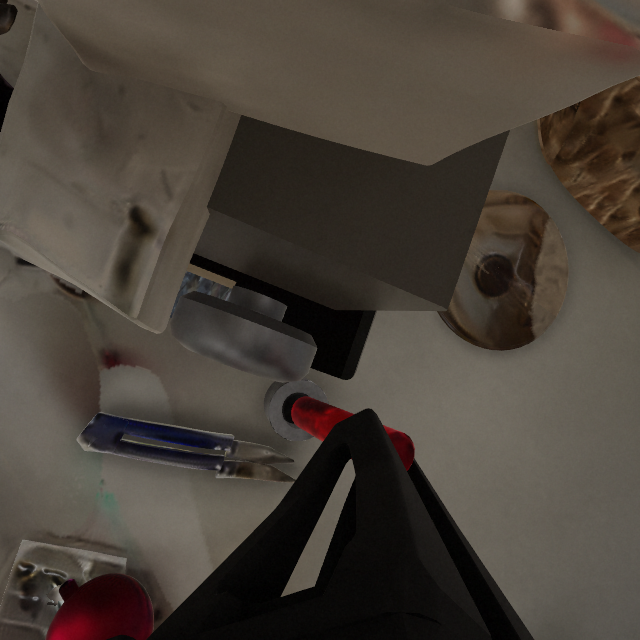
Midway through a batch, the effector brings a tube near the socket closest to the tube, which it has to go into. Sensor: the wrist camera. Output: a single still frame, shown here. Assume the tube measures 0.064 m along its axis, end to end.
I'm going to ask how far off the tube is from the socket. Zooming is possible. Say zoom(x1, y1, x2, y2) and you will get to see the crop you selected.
zoom(230, 310, 360, 440)
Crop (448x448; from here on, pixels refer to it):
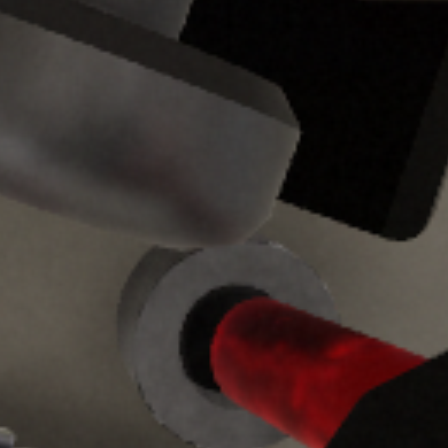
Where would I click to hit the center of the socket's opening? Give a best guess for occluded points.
x=239, y=346
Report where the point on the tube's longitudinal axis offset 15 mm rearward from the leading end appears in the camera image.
x=310, y=375
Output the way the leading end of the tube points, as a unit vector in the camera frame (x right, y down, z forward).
[-0.41, 0.02, 0.91]
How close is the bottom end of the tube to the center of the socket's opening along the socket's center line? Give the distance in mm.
40.5 mm
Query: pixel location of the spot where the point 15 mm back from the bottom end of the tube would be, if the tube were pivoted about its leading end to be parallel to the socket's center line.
x=285, y=379
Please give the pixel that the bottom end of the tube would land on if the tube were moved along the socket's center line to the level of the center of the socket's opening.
x=202, y=298
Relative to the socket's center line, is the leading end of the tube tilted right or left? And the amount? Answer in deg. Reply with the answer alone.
11° left
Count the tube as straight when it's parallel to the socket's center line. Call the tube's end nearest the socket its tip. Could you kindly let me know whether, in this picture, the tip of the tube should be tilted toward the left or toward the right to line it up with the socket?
The tip should be tilted toward the right.
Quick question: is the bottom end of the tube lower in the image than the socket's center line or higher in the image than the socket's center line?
higher
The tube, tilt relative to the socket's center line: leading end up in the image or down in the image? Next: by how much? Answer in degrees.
1° down
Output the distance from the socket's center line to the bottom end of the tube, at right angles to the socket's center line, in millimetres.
8.9
